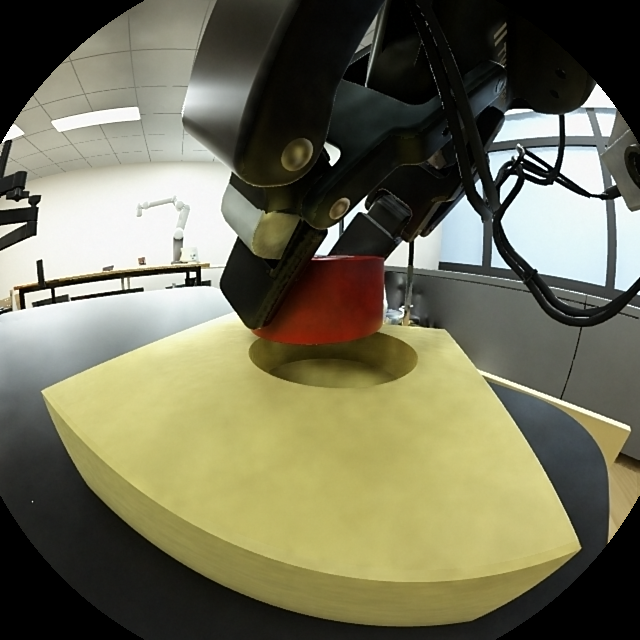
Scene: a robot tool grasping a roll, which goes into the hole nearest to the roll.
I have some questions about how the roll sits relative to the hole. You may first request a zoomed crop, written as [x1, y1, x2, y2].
[160, 150, 460, 450]
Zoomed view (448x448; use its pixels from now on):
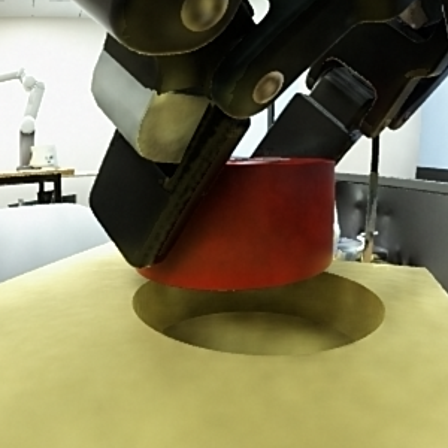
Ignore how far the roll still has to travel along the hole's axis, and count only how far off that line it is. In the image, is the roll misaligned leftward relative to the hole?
Yes
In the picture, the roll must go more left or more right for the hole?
More right
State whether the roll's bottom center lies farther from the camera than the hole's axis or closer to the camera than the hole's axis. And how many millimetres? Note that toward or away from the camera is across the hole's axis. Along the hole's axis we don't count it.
20.3 mm farther
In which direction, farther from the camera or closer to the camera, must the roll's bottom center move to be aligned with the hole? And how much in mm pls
20.3 mm closer
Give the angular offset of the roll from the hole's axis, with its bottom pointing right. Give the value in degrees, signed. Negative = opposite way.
3
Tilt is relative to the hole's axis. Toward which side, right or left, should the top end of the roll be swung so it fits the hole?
right
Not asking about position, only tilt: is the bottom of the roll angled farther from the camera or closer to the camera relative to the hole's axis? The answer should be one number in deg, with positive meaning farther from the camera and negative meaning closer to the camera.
2
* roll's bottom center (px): (233, 255)
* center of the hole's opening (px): (259, 294)
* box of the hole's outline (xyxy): [132, 262, 385, 355]
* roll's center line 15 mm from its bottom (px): (231, 197)
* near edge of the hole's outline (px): (264, 355)
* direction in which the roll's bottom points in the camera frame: [0.03, 0.96, 0.27]
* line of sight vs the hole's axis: 70°
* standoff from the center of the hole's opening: 3.4 mm
